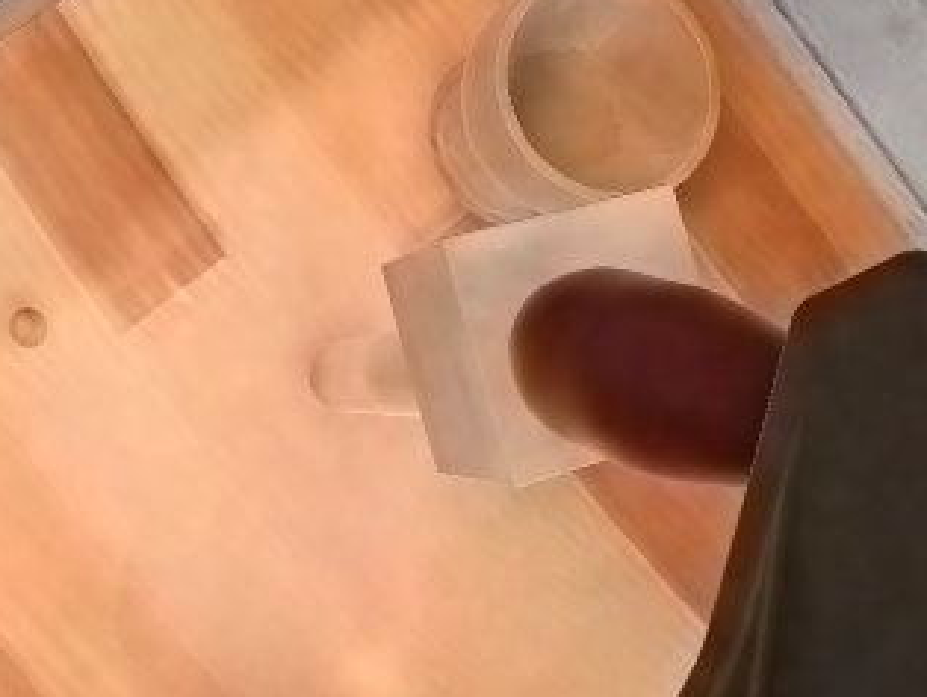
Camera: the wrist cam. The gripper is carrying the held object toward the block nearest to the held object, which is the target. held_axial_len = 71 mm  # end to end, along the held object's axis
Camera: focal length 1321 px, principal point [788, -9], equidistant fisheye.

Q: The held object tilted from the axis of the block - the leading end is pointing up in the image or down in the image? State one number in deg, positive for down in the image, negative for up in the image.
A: -12
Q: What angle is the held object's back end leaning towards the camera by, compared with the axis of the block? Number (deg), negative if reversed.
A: -4
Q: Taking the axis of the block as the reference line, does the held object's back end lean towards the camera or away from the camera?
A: Away
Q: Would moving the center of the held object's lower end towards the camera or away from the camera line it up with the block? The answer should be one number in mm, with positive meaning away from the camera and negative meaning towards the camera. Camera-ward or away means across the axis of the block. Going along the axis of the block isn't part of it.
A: 4.4
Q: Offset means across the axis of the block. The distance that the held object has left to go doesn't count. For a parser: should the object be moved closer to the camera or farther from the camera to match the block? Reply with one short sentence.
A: It should be moved farther from the camera.
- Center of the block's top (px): [596, 330]
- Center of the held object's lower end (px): [573, 347]
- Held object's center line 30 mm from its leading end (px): [727, 399]
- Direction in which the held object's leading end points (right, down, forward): [-0.58, 0.08, 0.81]
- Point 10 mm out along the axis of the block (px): [633, 325]
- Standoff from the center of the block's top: 3.7 mm
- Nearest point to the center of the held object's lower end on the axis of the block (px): [609, 328]
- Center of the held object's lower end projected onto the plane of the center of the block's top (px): [560, 348]
